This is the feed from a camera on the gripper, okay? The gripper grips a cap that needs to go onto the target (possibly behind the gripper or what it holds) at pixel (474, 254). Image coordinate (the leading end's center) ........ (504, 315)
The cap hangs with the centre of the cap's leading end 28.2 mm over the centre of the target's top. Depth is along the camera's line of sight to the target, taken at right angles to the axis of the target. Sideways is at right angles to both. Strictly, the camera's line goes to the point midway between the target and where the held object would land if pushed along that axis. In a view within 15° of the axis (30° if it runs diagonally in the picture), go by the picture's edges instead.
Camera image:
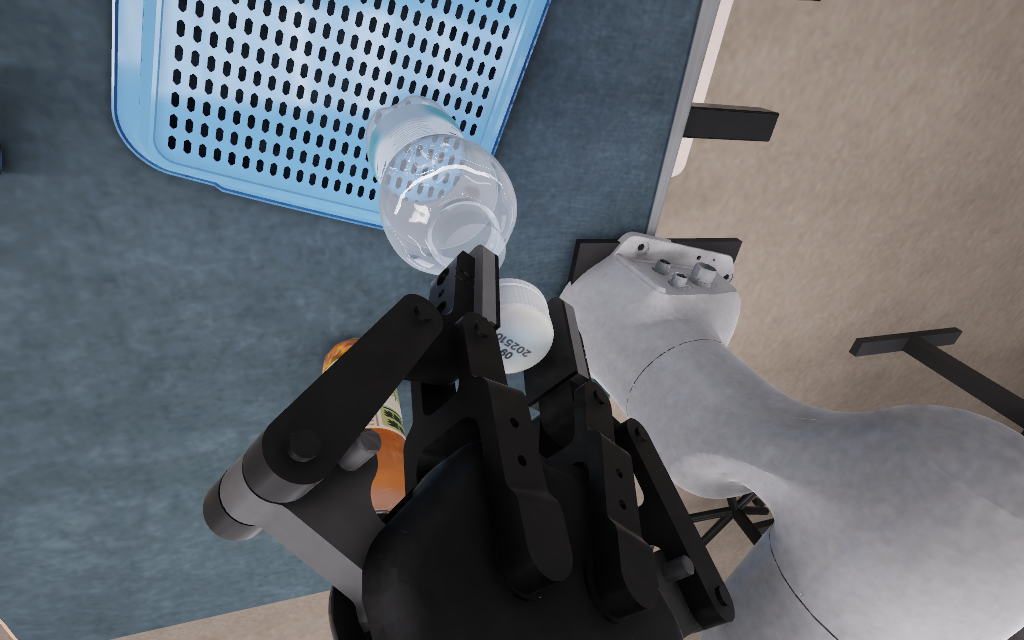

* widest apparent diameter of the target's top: 65 px
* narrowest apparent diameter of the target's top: 57 px
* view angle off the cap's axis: 36 deg
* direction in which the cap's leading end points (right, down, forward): [-0.15, -0.58, 0.80]
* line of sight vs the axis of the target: 30 deg
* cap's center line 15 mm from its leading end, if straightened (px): (518, 339)
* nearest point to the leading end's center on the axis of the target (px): (494, 291)
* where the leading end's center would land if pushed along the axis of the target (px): (483, 277)

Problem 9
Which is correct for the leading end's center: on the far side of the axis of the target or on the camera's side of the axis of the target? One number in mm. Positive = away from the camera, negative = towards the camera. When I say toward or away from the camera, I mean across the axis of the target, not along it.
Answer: 11

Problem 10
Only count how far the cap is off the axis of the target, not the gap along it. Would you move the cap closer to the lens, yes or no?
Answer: Yes

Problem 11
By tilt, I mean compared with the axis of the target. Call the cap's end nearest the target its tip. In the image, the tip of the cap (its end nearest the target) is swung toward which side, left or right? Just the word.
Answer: right

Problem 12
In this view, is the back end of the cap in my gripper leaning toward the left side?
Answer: Yes
